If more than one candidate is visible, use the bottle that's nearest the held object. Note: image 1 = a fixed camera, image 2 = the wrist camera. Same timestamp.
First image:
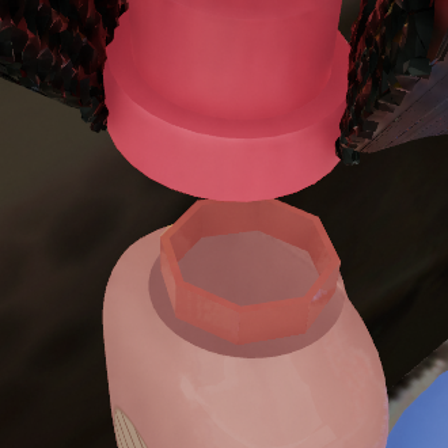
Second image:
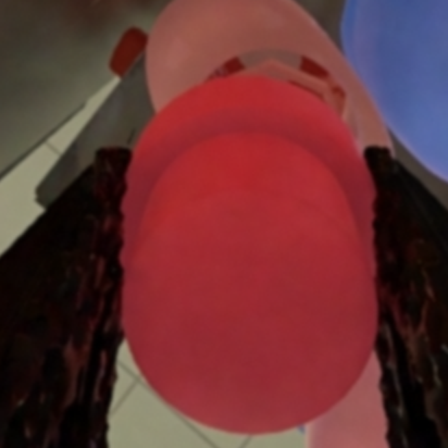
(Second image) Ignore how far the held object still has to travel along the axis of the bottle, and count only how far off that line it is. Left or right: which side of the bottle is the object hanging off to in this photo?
left
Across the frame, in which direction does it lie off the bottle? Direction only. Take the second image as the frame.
left
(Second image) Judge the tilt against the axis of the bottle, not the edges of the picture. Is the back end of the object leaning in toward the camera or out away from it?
away
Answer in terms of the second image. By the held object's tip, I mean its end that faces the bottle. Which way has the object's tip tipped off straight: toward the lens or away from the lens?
Toward the lens, by 7°.
